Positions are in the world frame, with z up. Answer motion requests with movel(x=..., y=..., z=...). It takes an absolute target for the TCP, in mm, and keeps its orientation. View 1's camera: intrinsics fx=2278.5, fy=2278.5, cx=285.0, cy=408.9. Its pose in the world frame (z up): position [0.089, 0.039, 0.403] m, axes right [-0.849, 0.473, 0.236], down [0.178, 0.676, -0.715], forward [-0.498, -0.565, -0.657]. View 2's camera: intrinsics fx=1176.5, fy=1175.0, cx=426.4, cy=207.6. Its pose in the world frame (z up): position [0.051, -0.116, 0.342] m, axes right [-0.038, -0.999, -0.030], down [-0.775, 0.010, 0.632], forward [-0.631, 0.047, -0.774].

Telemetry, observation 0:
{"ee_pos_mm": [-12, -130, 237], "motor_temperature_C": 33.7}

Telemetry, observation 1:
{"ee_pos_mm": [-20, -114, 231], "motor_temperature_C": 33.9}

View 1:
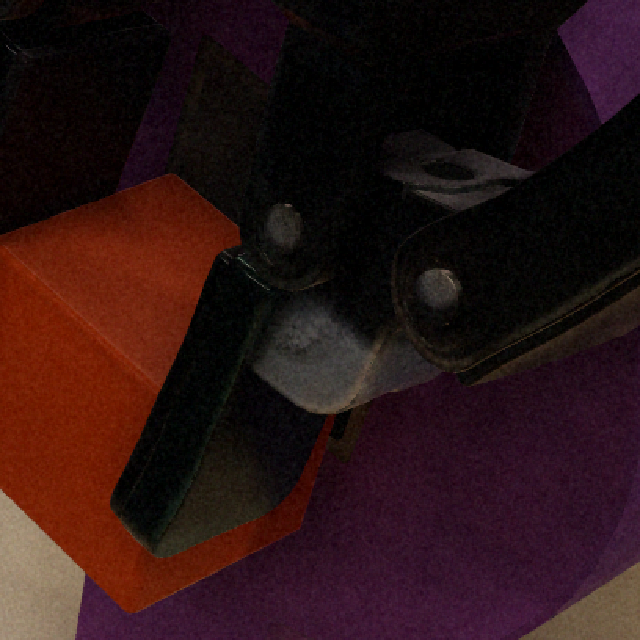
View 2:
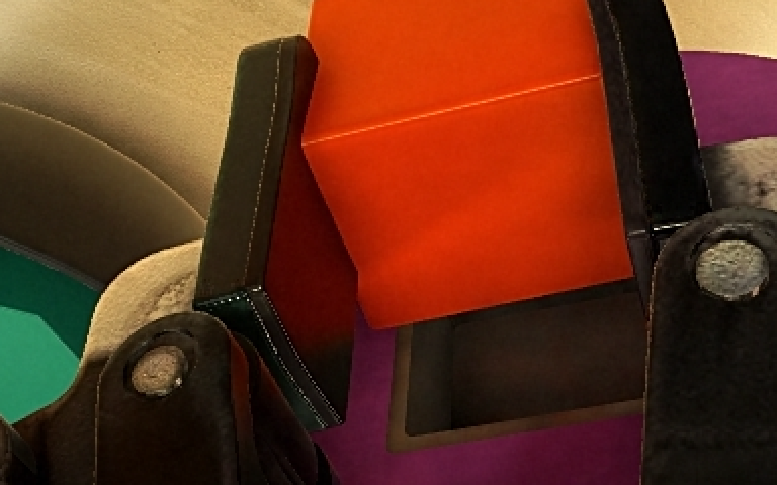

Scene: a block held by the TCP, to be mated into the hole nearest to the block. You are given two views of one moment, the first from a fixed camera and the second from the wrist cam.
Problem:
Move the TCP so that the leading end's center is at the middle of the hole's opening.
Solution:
movel(x=-25, y=-119, z=240)
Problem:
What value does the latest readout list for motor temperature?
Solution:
33.9 C
